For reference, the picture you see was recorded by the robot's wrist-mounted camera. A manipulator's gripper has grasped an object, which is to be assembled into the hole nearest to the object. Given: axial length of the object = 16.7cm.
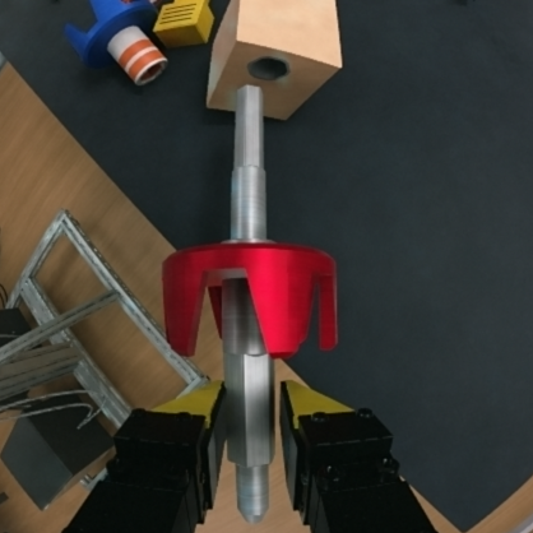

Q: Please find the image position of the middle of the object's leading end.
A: (249, 91)
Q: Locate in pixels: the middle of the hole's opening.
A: (268, 69)
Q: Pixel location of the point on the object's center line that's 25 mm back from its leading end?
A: (249, 142)
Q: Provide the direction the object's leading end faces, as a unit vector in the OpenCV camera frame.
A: [-0.01, -1.00, 0.02]
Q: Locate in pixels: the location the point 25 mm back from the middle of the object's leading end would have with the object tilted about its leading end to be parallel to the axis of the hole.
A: (247, 145)
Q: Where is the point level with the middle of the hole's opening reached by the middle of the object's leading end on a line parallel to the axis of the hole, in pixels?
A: (251, 69)
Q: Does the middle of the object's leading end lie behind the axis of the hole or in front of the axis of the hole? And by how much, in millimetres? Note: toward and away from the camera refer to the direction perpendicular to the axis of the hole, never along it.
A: 0.5 mm behind
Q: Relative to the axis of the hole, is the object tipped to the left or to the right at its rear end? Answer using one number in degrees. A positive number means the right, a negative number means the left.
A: 1.5
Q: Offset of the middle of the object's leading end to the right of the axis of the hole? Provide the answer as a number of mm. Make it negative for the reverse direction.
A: -7.3
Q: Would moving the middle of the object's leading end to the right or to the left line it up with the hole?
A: Right
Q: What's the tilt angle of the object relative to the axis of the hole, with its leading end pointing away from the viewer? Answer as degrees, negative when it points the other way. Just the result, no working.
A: 6.1
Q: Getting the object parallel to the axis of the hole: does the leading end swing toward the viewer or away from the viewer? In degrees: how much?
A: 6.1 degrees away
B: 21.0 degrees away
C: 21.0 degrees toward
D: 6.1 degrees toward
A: D
